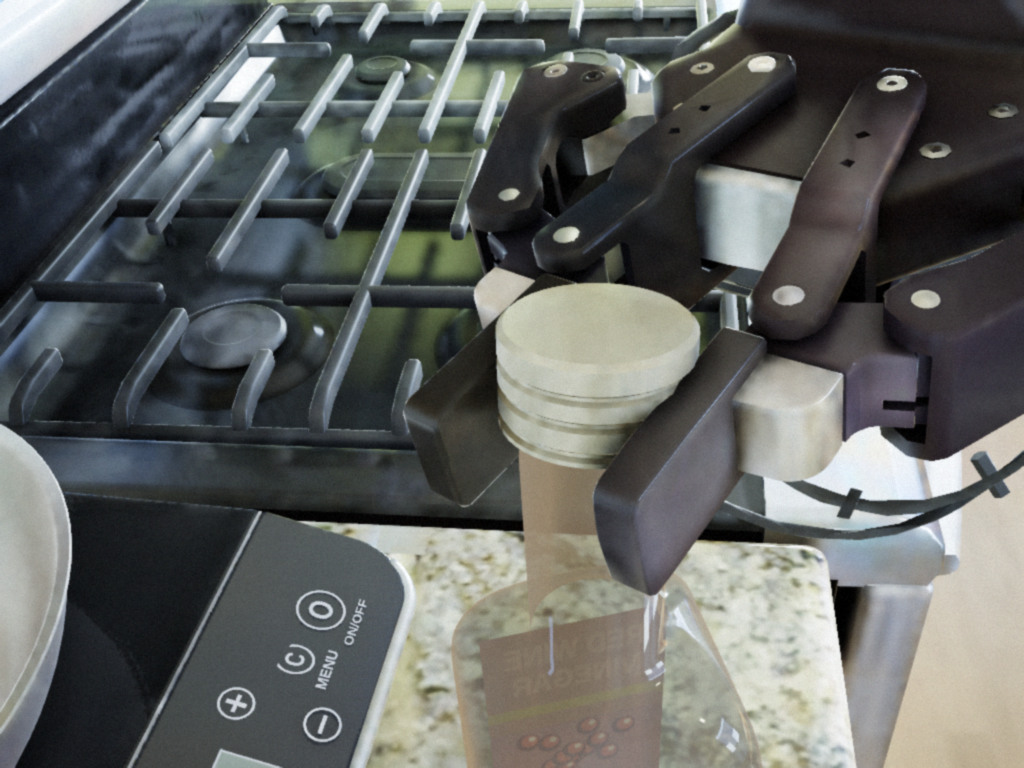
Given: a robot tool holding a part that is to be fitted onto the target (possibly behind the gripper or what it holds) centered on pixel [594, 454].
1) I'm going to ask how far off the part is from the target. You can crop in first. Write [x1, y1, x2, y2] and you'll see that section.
[450, 230, 780, 560]
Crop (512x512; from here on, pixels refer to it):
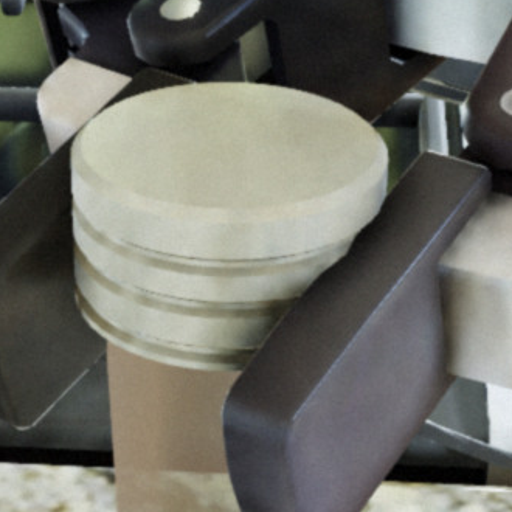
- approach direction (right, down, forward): [0.06, 0.79, 0.61]
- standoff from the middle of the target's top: 7.3 mm
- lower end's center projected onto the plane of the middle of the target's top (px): [226, 343]
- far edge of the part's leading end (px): [224, 219]
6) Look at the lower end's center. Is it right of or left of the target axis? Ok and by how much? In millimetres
0.2 mm right
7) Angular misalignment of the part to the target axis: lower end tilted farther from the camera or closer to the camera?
closer
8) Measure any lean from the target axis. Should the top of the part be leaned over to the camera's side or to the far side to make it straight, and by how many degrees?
To the camera's side, 9.4 degrees.
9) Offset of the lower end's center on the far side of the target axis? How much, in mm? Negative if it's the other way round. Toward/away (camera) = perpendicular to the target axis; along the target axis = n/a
0.7
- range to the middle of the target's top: 17.2 cm
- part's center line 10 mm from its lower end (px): [227, 203]
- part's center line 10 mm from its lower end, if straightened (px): [225, 212]
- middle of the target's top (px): [224, 347]
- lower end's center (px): [225, 290]
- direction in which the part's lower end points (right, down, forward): [0.02, 0.88, 0.48]
